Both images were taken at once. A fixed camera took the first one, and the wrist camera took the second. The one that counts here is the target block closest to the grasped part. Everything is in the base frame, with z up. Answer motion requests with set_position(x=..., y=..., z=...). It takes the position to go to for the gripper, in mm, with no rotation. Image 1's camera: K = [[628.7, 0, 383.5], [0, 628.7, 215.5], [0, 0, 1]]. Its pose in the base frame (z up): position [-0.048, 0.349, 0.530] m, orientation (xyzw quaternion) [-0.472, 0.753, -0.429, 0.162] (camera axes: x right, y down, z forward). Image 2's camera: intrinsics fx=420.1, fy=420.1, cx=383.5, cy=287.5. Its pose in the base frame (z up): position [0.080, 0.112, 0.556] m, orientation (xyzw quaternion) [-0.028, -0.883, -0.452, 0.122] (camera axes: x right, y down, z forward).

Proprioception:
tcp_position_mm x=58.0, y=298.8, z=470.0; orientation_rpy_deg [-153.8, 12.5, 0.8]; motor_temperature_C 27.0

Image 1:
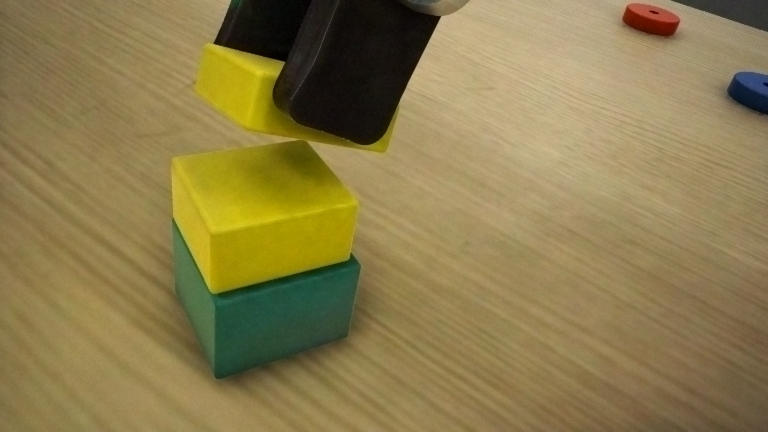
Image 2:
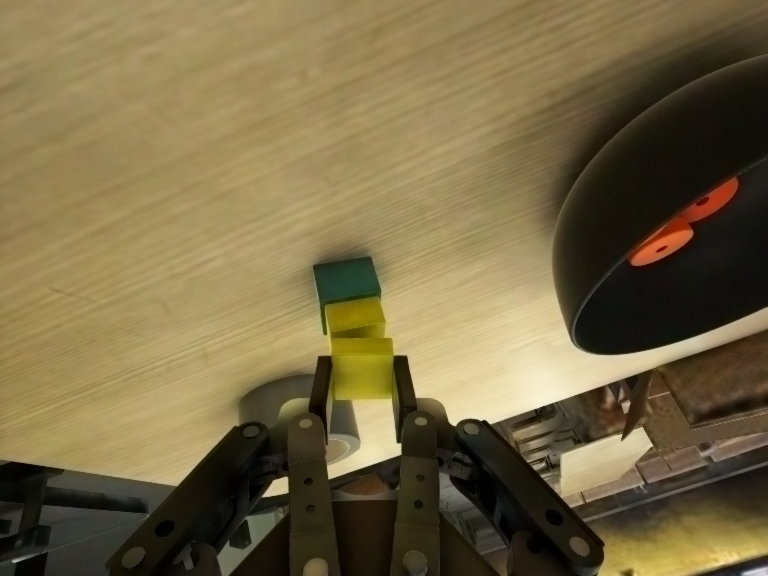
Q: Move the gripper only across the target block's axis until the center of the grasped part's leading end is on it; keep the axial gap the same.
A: set_position(x=57.6, y=303.8, z=470.0)
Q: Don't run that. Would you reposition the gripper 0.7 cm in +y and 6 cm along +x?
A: set_position(x=118.0, y=305.8, z=470.0)
